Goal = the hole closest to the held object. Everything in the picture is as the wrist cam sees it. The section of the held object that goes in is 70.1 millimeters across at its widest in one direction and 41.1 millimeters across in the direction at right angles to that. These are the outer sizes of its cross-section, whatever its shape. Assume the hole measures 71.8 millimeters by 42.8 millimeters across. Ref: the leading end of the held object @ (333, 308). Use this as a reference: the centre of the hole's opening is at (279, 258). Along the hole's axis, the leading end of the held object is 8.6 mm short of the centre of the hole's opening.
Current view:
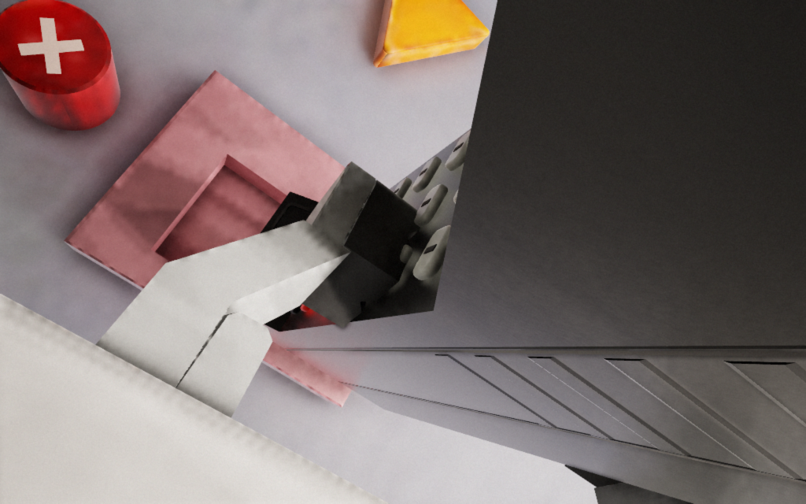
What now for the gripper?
Move the held object 18.3 mm to the left and 18.2 mm toward the top of the picture. Then push it straight in.
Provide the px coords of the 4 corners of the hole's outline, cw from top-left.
(227, 153), (386, 265), (329, 361), (150, 249)
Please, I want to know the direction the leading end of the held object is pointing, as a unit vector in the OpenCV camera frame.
[-0.39, 0.17, 0.90]
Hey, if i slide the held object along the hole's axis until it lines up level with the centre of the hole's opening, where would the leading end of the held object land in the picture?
(327, 310)
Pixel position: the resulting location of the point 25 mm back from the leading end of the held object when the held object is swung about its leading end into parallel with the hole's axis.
(356, 304)
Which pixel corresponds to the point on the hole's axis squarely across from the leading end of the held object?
(283, 254)
